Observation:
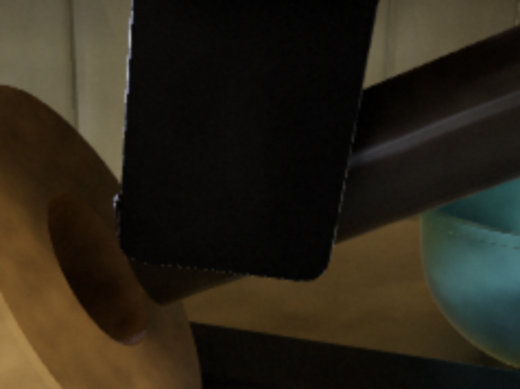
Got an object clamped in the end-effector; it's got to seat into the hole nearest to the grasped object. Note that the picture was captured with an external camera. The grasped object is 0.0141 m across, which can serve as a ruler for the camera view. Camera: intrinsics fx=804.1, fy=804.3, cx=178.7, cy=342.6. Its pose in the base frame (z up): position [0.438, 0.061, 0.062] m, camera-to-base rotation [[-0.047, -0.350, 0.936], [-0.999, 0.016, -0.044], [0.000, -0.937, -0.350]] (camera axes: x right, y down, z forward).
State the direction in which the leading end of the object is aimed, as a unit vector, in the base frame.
[0.19, 0.90, -0.39]

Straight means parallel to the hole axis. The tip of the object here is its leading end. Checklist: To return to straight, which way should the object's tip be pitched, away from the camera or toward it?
The tip should be pitched 3° away from the camera.

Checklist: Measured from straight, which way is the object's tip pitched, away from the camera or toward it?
The tip is pitched 3° toward the camera.

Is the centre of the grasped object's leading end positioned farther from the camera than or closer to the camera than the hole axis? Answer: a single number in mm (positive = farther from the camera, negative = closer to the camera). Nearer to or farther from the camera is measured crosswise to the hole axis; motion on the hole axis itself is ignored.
7

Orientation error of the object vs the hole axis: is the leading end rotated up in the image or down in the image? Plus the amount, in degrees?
up, 6°

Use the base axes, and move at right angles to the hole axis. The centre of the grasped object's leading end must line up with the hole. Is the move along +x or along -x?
-x

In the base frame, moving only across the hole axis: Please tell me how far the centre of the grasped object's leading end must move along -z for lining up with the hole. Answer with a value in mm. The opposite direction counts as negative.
-1
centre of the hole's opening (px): [100, 268]
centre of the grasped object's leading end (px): [136, 251]
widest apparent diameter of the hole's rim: 171 px
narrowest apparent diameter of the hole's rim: 64 px
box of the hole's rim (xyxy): [47, 192, 146, 346]
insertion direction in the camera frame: [-0.85, 0.40, 0.33]
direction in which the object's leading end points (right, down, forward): [-0.91, 0.32, 0.28]
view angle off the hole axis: 68°
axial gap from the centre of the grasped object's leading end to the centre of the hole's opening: 2 mm
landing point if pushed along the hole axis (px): [122, 259]
